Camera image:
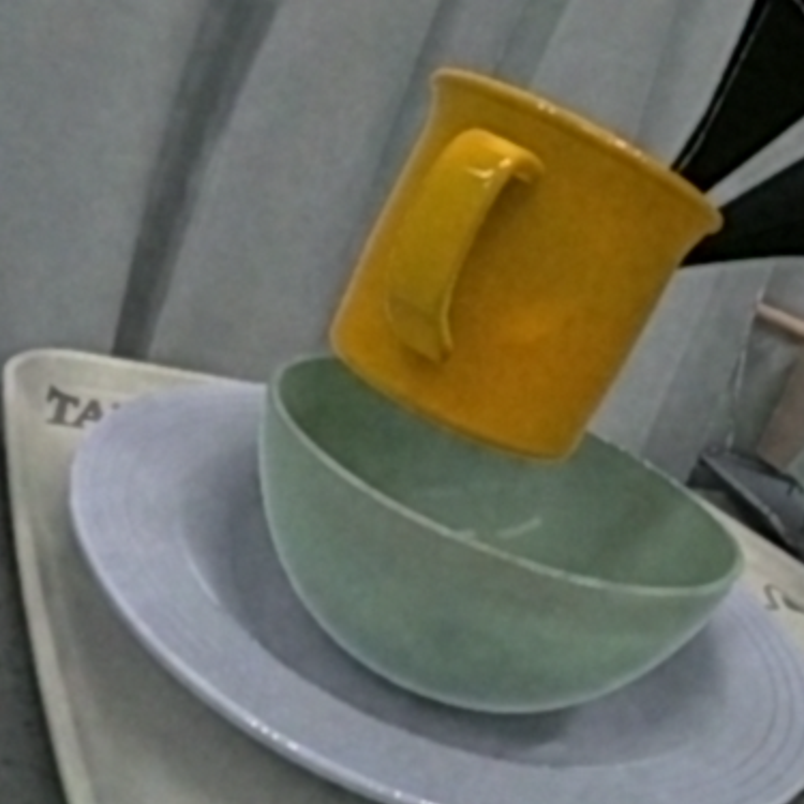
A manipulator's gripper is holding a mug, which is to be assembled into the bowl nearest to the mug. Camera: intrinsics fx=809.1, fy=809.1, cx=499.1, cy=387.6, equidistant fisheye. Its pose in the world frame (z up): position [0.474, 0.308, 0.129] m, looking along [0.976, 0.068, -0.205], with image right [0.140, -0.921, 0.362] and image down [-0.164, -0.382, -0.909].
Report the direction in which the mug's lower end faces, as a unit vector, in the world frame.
[-0.03, 0.10, -0.99]

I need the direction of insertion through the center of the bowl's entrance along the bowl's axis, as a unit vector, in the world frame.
[0.00, 0.00, -1.00]

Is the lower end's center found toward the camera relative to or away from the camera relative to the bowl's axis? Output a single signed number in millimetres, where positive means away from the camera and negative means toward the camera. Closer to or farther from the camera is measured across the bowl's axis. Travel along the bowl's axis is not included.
-11.1

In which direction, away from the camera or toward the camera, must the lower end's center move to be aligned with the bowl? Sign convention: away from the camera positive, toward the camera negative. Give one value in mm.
+11.1

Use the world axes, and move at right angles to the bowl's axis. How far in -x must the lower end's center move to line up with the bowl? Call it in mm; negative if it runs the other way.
-12.6

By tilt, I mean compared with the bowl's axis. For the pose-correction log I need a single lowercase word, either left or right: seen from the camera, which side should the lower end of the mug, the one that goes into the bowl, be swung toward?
right

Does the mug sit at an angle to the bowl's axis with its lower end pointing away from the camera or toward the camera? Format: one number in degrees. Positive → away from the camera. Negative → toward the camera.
-1

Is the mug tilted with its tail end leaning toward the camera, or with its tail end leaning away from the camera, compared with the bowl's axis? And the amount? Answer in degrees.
Away, 1°

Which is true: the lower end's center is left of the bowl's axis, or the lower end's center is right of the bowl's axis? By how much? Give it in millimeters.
Left, 21.5 mm

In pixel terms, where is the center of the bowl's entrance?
(514, 455)

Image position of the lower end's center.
(449, 395)

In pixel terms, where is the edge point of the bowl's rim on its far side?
(524, 403)

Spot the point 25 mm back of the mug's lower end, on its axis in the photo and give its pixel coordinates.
(494, 307)

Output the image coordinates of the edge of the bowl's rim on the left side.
(290, 365)

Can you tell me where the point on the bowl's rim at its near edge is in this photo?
(494, 548)

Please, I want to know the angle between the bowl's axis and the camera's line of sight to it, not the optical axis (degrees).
74°

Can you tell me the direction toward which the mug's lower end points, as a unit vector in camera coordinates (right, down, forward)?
[-0.46, 0.87, 0.18]

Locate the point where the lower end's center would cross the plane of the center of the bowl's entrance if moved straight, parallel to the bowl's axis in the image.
(433, 436)

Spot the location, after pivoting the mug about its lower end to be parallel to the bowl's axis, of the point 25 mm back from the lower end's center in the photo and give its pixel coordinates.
(484, 303)
